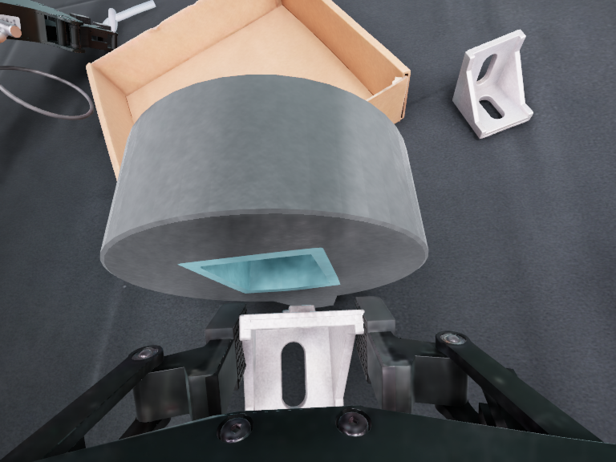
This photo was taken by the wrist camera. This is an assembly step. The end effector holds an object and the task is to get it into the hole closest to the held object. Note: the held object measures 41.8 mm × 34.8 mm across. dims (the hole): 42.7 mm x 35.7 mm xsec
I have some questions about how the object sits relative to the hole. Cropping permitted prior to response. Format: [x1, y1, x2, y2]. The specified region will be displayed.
[160, 120, 490, 450]
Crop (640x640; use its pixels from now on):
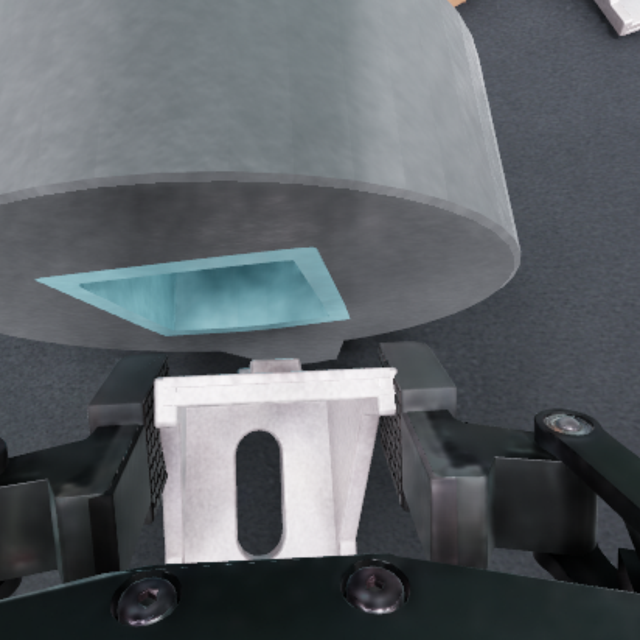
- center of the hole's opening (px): (222, 303)
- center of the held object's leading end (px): (264, 364)
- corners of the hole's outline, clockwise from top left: (73, 284), (293, 259), (332, 318), (176, 332)
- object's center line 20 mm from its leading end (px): (268, 487)
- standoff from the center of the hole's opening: 11.6 mm
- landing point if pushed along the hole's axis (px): (262, 300)
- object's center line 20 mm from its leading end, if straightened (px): (267, 489)
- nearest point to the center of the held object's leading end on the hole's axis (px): (222, 367)

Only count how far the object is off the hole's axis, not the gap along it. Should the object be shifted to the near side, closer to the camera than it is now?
No

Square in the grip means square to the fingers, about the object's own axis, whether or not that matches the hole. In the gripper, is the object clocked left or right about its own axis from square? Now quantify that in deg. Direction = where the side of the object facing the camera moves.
8.6° right

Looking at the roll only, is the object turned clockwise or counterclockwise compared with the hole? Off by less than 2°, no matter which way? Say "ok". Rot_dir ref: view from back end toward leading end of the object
clockwise

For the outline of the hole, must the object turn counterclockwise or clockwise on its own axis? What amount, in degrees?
19.9° counterclockwise

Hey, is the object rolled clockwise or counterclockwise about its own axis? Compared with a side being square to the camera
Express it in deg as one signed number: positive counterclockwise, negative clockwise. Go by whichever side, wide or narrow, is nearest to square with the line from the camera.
-5.9

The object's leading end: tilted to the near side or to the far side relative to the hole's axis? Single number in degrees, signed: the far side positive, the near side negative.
-5.8

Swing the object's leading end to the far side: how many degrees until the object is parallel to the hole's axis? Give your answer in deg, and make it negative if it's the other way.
5.8

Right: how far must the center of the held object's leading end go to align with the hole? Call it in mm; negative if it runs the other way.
-7.3

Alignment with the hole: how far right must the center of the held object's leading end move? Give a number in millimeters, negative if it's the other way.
-7.3

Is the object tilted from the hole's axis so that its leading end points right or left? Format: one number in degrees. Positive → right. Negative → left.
-0.3

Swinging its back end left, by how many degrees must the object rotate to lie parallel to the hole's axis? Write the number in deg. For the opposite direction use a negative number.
0.3
